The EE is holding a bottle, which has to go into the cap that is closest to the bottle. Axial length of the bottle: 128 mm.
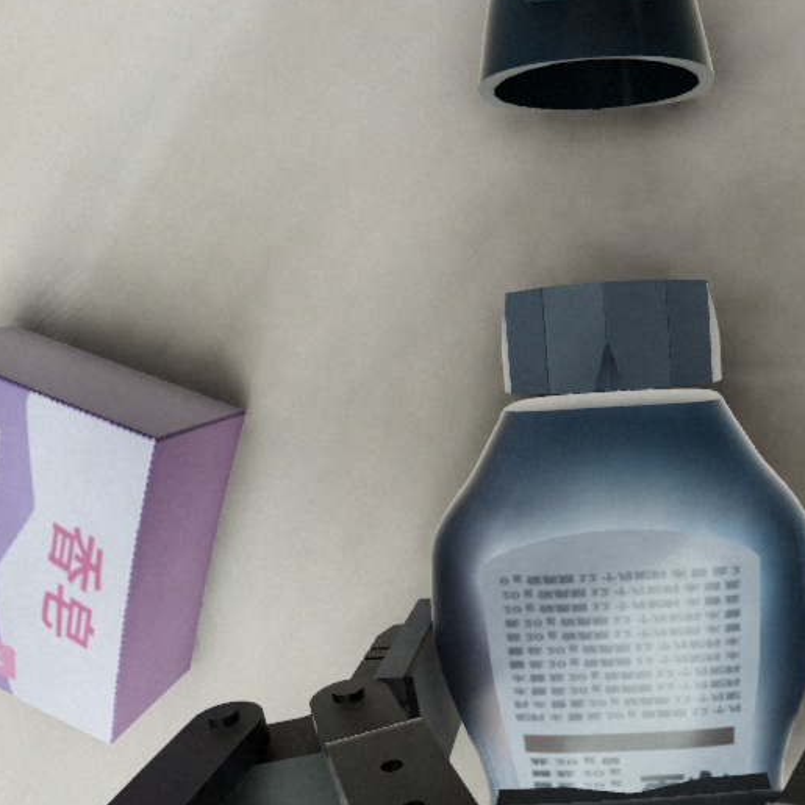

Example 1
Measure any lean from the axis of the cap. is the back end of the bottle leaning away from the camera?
no
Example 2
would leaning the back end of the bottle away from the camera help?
yes
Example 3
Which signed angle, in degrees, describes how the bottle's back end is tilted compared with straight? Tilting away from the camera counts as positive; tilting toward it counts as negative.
-3°
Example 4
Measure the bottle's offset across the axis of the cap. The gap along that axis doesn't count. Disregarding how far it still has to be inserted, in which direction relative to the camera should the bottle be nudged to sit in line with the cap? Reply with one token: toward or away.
away
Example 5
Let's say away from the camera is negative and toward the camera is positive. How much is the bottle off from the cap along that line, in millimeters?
+7.6 mm
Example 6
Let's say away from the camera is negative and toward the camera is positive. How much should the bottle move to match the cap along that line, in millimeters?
-7.6 mm
